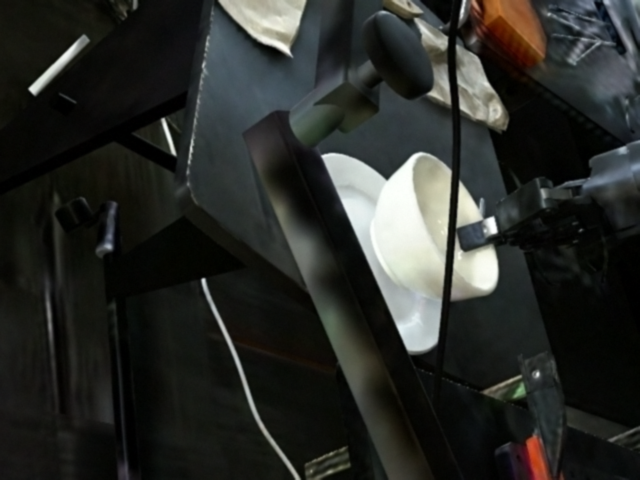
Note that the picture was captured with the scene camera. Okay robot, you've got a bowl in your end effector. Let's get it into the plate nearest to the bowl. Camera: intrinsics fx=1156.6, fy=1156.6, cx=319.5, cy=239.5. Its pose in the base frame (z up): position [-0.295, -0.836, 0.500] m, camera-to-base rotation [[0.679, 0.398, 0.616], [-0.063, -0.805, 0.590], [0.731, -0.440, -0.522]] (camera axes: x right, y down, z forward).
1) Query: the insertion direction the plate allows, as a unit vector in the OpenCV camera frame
[-0.73, 0.44, 0.52]
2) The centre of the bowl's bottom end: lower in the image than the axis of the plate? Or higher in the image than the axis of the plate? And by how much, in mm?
lower, 9.3 mm
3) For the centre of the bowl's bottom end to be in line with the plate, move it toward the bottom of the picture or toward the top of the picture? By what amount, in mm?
up, 9.3 mm
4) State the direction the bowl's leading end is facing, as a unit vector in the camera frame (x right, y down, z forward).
[-0.78, 0.43, 0.45]
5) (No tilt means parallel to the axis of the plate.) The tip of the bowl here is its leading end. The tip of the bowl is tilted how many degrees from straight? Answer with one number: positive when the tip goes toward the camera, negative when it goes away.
+4°
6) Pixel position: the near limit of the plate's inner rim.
(331, 277)
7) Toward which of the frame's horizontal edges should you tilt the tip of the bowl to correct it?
Toward the bottom edge
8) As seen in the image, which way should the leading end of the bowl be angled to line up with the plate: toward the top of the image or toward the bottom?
bottom
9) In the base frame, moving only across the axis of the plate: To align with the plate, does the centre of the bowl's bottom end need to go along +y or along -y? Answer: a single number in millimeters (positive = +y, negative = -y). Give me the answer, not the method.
5.6
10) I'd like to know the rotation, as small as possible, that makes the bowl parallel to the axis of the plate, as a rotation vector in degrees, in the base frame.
[2, -4, 0]
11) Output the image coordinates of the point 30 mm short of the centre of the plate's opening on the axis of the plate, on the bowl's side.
(406, 235)
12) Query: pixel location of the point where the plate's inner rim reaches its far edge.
(420, 227)
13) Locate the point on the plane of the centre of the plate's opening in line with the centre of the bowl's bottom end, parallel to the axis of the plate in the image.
(386, 259)
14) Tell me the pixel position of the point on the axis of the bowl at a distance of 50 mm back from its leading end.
(443, 228)
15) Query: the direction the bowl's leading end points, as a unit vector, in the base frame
[-0.08, -0.03, -1.00]
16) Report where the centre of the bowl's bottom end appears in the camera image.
(395, 254)
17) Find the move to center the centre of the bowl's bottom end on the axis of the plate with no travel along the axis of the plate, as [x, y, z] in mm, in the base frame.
[-7.8, 5.6, 0.0]
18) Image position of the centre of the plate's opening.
(379, 250)
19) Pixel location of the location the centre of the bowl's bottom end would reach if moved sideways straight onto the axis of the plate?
(388, 245)
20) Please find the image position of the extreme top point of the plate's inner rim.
(327, 159)
